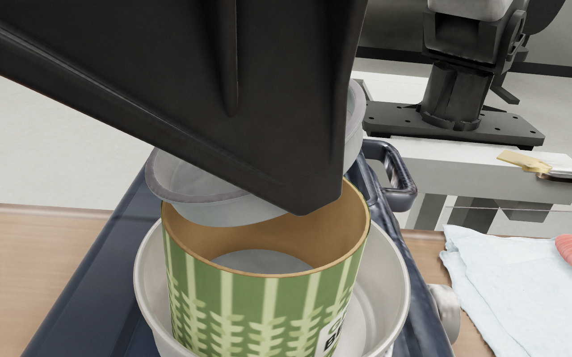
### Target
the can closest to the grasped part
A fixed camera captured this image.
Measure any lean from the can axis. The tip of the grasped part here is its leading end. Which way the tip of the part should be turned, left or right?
It should be turned to the left.

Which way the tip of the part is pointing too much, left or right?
It points too much to the right.

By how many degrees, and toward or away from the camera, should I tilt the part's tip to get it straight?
4 degrees, toward the camera.

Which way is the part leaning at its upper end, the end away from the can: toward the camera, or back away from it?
Toward the camera

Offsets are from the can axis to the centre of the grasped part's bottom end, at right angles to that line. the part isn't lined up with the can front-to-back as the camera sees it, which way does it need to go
forward, toward the camera

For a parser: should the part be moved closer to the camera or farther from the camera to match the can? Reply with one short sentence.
It should be moved closer to the camera.

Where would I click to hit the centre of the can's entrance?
(268, 201)

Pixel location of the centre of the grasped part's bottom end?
(263, 155)

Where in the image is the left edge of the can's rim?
(168, 194)

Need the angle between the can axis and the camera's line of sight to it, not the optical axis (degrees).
54°

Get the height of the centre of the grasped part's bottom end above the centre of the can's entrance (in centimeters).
1.42 cm

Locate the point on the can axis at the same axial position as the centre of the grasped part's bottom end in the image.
(271, 161)

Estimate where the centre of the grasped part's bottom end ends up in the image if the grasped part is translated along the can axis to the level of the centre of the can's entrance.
(261, 195)
